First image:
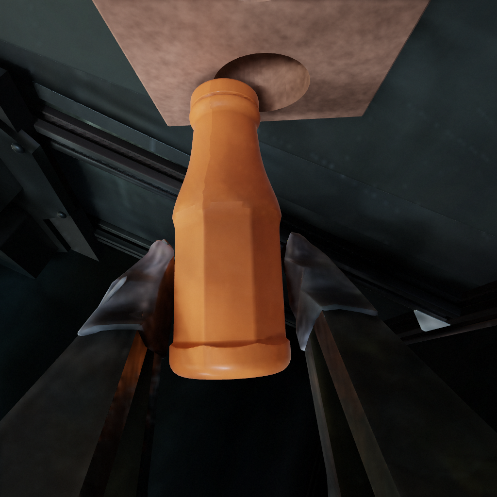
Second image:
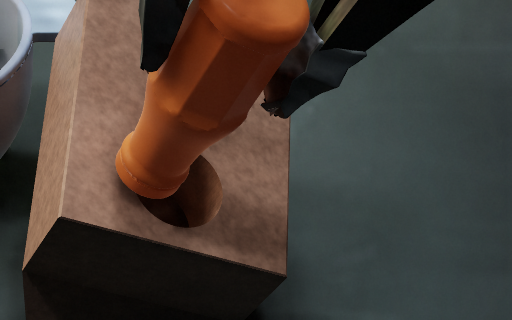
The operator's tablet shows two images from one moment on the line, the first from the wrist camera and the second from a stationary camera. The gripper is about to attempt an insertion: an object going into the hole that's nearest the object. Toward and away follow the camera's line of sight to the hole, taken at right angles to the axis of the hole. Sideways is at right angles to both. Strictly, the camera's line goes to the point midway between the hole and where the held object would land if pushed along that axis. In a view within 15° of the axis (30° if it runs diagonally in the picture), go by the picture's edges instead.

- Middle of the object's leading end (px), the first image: (224, 101)
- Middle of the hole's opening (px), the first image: (261, 86)
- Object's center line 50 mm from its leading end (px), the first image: (228, 267)
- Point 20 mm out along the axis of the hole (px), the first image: (263, 152)
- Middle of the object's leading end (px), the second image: (147, 171)
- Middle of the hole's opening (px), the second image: (178, 184)
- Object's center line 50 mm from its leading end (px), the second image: (219, 59)
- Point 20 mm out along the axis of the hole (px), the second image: (205, 149)
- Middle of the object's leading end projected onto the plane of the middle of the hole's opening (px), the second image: (142, 177)
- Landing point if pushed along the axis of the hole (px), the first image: (224, 90)
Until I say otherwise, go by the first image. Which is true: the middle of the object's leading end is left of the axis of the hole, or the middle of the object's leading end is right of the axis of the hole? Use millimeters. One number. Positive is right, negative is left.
-10.9
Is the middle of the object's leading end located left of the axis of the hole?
Yes
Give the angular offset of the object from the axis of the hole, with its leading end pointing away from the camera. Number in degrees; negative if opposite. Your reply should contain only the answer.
+7
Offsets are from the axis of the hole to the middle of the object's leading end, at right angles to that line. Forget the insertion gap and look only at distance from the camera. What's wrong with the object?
Too far from the camera.
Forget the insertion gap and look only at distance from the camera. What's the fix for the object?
Move it toward the camera.
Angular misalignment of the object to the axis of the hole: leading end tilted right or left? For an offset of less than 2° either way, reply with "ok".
ok
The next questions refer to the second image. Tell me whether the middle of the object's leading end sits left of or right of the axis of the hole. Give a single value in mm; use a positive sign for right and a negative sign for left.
-9.3
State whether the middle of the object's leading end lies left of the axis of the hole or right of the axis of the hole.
Left
